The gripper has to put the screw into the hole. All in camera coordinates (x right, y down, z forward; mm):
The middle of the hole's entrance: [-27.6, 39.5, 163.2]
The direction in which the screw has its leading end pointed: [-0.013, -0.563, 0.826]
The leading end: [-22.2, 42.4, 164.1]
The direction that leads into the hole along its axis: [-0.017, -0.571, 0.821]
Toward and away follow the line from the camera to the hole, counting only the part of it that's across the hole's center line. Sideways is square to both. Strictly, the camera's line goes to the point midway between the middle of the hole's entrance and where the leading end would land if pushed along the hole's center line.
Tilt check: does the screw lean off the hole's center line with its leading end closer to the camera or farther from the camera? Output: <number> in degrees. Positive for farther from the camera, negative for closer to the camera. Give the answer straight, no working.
0
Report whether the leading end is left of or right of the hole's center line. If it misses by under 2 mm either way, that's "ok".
right
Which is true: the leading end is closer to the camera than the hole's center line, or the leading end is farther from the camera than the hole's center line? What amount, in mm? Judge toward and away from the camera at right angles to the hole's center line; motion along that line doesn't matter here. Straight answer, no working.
farther, 2.0 mm
